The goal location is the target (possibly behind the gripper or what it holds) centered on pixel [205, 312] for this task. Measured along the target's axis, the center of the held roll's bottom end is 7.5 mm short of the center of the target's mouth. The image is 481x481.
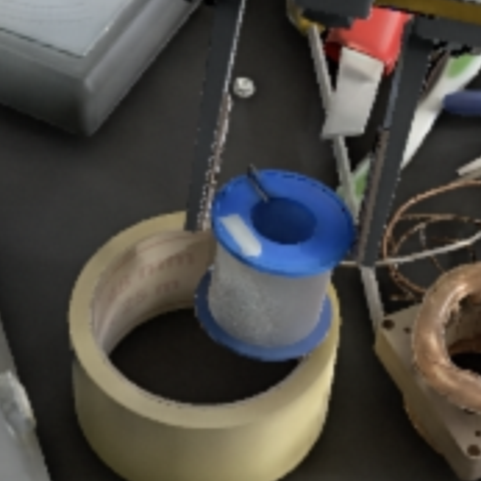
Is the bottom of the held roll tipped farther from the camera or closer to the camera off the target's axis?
Closer

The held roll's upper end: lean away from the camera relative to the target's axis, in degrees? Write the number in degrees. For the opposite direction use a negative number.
6

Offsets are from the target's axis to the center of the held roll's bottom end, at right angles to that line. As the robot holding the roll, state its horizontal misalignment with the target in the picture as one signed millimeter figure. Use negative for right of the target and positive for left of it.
-20 mm

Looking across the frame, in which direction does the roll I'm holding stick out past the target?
To the right.

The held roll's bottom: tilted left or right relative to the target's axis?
Left

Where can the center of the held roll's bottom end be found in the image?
(263, 308)

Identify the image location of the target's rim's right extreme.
(316, 320)

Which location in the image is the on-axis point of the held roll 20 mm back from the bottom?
(272, 269)

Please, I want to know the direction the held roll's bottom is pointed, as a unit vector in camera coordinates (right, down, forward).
[-0.20, 0.71, 0.67]

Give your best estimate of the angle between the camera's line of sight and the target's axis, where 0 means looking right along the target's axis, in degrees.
37

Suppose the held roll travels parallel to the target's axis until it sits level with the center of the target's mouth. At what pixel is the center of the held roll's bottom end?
(262, 321)

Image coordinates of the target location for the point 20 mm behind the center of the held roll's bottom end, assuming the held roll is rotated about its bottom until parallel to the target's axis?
(266, 273)

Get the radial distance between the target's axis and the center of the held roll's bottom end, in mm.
20
